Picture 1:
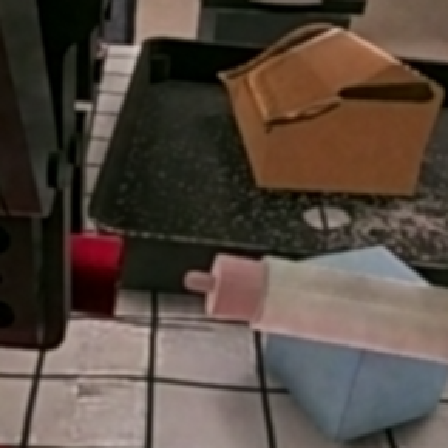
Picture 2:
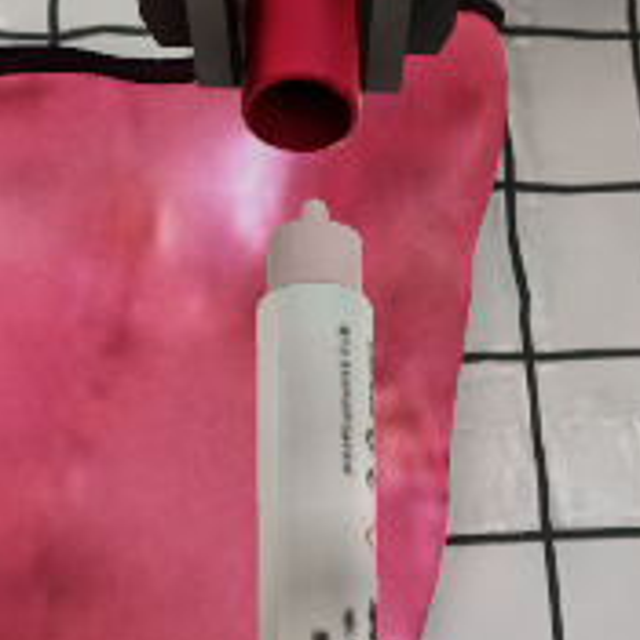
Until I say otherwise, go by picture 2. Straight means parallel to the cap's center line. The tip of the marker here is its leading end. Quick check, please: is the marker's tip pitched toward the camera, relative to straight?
Yes
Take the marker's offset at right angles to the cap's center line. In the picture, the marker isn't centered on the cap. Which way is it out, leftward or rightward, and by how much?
Rightward, 2 mm
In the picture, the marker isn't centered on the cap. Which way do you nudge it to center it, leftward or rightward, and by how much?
Leftward, 2 mm
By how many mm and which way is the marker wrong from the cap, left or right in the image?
2 mm right
